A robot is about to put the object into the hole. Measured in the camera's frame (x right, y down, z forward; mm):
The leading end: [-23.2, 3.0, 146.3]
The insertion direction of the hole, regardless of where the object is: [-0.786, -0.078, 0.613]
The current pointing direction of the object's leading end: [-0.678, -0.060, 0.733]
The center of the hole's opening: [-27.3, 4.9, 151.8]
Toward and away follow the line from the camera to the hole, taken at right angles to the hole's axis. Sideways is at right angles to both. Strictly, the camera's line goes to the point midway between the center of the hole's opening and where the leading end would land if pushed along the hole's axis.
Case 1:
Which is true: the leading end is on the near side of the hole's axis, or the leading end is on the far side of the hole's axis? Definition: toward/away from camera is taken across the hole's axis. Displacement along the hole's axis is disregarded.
Near side
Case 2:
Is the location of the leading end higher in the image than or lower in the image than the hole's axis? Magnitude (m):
Higher, 0.0022 m
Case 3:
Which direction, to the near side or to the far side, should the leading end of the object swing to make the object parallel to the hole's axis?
Near side
